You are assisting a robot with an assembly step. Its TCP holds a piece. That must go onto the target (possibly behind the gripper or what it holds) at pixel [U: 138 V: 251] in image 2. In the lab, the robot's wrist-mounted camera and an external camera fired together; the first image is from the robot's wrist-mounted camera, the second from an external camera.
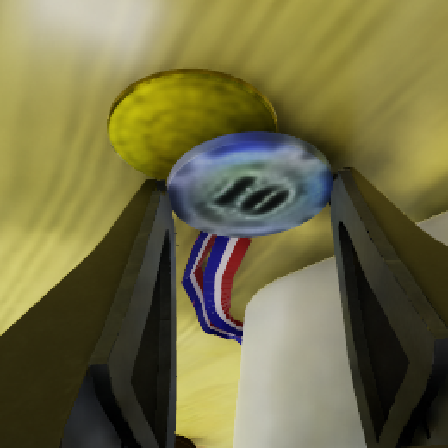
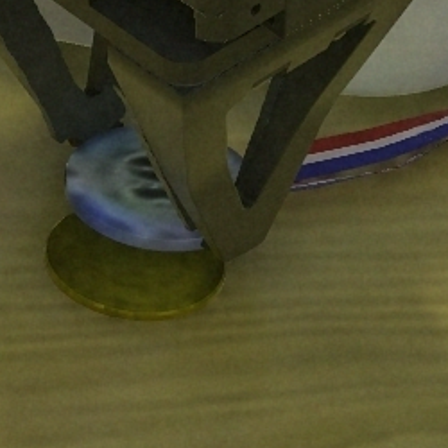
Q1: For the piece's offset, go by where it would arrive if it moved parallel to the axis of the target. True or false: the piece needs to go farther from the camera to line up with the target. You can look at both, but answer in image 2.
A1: False
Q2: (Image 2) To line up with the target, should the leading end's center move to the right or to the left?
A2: left
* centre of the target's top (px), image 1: (198, 142)
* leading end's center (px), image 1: (250, 185)
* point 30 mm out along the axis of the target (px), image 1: (199, 264)
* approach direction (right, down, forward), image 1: [-0.06, -0.86, 0.50]
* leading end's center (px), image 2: (160, 193)
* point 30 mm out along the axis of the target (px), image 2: (157, 130)
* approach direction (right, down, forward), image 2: [-0.15, 0.81, 0.56]
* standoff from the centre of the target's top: 1.4 mm
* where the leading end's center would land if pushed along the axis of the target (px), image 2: (160, 198)
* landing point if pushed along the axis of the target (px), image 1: (250, 180)
